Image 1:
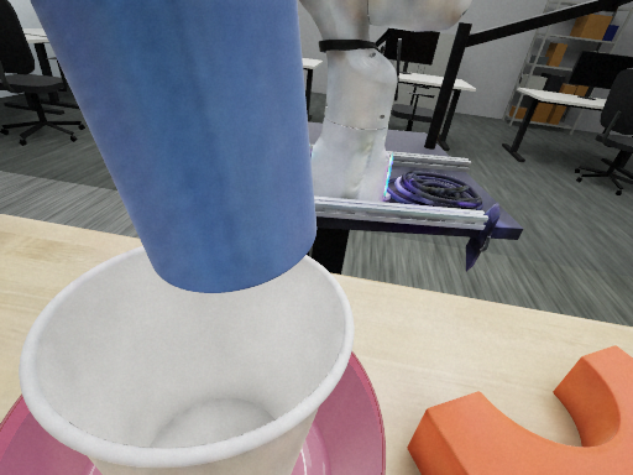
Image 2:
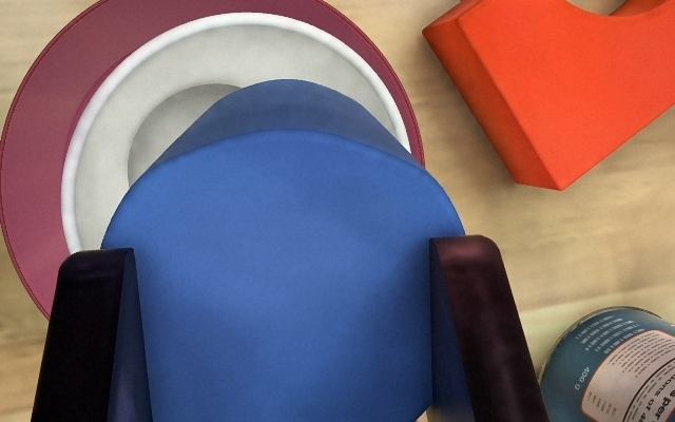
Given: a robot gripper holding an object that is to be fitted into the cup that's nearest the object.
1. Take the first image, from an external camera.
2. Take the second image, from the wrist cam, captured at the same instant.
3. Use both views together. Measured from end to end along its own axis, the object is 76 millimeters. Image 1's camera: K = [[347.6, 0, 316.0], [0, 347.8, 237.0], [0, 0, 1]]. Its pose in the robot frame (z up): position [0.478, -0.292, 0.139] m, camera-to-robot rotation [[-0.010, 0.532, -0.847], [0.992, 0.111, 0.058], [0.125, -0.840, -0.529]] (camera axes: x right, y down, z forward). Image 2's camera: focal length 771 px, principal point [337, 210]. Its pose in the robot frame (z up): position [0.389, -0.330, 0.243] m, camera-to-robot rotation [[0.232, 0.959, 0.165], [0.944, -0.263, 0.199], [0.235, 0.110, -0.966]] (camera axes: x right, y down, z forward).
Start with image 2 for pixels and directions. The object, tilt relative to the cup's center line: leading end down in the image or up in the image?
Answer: up
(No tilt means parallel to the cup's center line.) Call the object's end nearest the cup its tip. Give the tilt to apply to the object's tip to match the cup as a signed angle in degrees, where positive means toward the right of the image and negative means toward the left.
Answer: -9°
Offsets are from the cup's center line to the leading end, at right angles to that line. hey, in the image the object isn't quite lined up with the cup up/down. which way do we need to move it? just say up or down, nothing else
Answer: down
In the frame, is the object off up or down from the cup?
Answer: up
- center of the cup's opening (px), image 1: [208, 308]
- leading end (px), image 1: [237, 236]
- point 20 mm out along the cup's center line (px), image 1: [204, 247]
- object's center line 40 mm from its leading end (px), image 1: [194, 58]
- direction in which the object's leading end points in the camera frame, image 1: [0.05, 0.80, 0.60]
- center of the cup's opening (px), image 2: [245, 191]
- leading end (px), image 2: [288, 174]
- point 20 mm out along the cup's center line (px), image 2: [257, 199]
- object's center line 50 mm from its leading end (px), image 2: [295, 242]
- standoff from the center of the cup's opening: 21.8 mm
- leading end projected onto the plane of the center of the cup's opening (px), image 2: [271, 168]
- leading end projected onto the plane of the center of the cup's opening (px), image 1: [236, 301]
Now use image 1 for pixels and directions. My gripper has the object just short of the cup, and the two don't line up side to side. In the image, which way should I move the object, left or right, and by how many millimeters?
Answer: Left, 7.6 mm
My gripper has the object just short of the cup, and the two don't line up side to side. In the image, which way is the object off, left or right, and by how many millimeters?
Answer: Right, 7.6 mm
